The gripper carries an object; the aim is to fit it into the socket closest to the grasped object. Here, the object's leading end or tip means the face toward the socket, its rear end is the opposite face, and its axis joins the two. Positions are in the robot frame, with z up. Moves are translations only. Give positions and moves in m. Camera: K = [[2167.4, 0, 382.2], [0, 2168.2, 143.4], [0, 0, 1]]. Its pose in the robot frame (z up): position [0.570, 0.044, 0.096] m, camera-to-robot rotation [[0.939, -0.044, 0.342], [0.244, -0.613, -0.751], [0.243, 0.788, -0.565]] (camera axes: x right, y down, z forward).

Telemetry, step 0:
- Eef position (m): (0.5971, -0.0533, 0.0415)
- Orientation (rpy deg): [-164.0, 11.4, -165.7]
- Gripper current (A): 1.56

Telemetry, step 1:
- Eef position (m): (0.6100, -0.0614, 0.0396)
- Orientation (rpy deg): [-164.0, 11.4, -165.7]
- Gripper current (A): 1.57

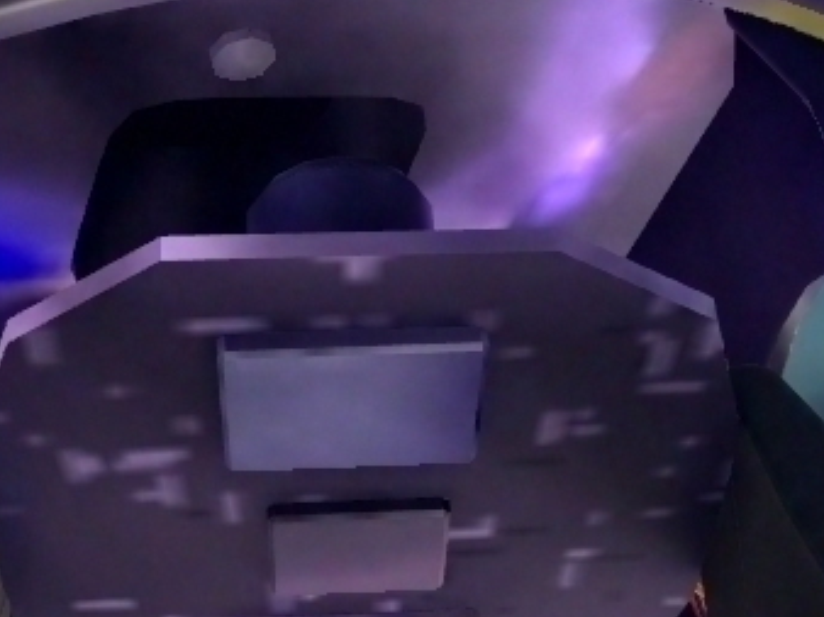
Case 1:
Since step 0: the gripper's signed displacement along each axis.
(0.0129, -0.0081, -0.0019)
